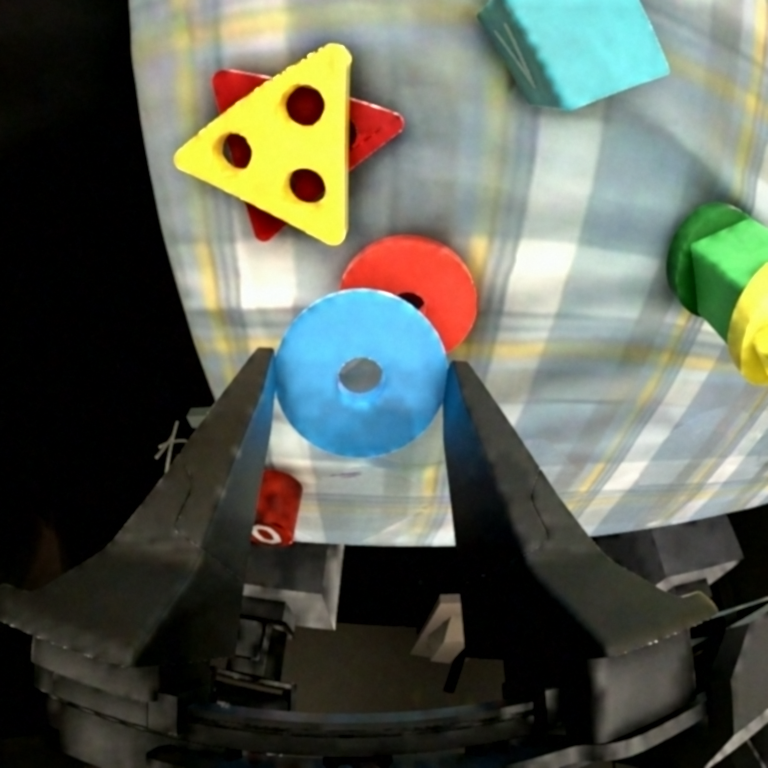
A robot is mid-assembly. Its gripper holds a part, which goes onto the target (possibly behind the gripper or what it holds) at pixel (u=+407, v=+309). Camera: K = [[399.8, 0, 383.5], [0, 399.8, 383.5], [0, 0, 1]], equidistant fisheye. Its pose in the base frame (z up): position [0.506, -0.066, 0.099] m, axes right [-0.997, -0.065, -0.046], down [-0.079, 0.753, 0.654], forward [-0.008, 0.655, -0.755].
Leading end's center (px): (360, 371)
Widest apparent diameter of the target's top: 140 px
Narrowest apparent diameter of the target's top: 120 px
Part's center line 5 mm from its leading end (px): (360, 377)
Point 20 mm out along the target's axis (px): (407, 345)
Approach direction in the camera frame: [0.05, -0.65, 0.76]
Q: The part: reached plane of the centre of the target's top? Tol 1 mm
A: No
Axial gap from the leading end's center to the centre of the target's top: 27.0 mm
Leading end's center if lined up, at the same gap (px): (407, 361)
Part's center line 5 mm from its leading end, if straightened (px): (358, 384)
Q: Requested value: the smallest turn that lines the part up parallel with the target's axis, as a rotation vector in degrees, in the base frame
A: [-23, 6, 0]
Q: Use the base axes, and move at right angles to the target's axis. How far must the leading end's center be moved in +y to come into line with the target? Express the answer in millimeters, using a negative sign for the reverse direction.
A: -4.7
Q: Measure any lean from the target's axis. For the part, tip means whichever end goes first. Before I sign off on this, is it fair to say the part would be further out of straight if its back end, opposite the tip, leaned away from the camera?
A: No
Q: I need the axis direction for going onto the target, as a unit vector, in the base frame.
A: [0.00, 0.00, -1.00]
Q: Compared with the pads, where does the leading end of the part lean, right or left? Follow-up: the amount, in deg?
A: 0 degrees
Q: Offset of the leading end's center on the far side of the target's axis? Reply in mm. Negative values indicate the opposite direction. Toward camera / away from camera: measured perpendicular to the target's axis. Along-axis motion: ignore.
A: +4.6
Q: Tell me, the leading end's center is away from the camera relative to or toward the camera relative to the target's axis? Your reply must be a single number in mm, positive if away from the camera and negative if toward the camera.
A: +4.6
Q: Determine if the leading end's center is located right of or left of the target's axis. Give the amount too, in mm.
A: 12.1 mm left
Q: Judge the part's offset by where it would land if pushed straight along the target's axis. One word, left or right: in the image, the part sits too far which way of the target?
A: left
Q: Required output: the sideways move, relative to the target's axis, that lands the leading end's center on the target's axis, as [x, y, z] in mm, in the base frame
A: [-12.0, -4.7, 0.0]
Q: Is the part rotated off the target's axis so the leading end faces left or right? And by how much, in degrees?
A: 6 degrees left
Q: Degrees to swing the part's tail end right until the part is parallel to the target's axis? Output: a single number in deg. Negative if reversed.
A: -6
